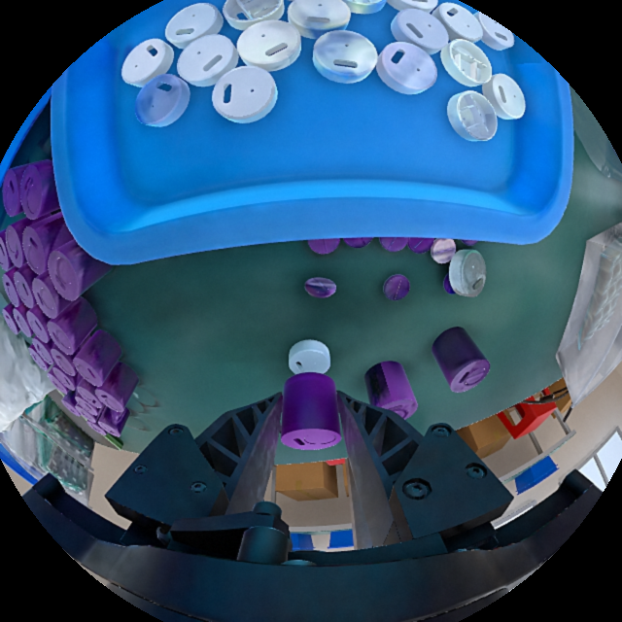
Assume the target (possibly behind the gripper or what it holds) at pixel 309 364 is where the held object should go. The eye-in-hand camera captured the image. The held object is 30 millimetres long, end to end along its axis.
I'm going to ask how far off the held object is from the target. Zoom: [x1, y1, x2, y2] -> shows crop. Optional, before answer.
[240, 270, 400, 430]
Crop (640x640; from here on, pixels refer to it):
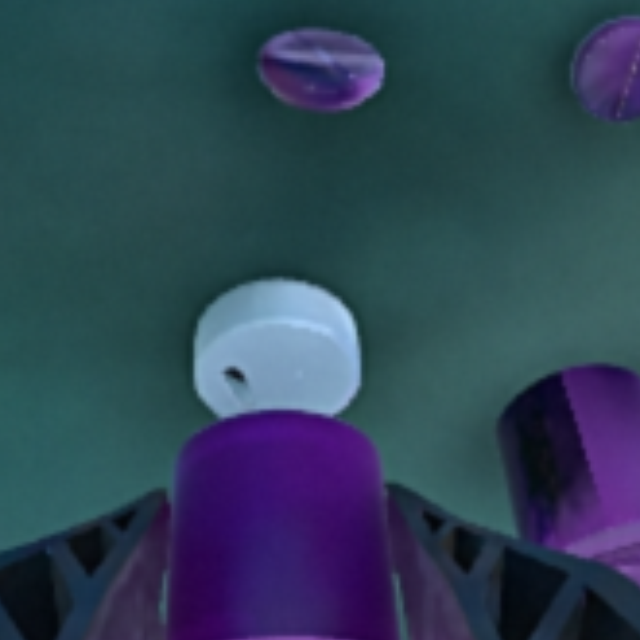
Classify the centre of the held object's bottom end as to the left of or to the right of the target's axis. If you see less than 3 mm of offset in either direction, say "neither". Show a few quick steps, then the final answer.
Leading end at x=277, y=471, target at x=277, y=379
Gap along the axis ≈ 11.8 mm
Pushed straight on, it lands at x=275, y=404
Its miss has a component of 2.7 px left
Scale that way ≈ 7.24 px/mm
Offset = 2.7 / 7.24 = 0.4 mm
Answer: neither
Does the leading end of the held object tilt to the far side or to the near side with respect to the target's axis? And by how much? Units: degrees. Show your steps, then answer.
Leading end at x=277, y=471
20 mm back along its center line: x=281, y=607
If it were straight, that would be at x=281, y=602
The difference has a component of 5.7 px to the far side
At about 4.11 px/mm, that's 5.7 / 4.11 = 1.4 mm
Its rear end leans asin(1.4 / 20) = 4° that way, so its leading end points to the near side
Answer: near side, 4 degrees
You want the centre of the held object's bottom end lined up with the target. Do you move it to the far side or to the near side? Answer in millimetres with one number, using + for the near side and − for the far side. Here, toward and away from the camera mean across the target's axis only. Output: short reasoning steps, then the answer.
Leading end at x=277, y=471, target at x=277, y=379
Gap along the axis ≈ 11.8 mm
Pushed straight on, it lands at x=275, y=404
Its miss has a component of 25.2 px to the far side
Scale that way ≈ 4.9 px/mm
Offset = 25.2 / 4.9 = 5.1 mm
Answer: 5.1
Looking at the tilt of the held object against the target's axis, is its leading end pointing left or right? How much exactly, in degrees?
0 degrees
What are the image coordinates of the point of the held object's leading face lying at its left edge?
x=173, y=472
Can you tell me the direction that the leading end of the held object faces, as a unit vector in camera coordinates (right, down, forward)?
[-0.03, -0.61, 0.79]
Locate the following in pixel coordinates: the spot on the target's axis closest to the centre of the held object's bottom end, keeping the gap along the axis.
x=279, y=446
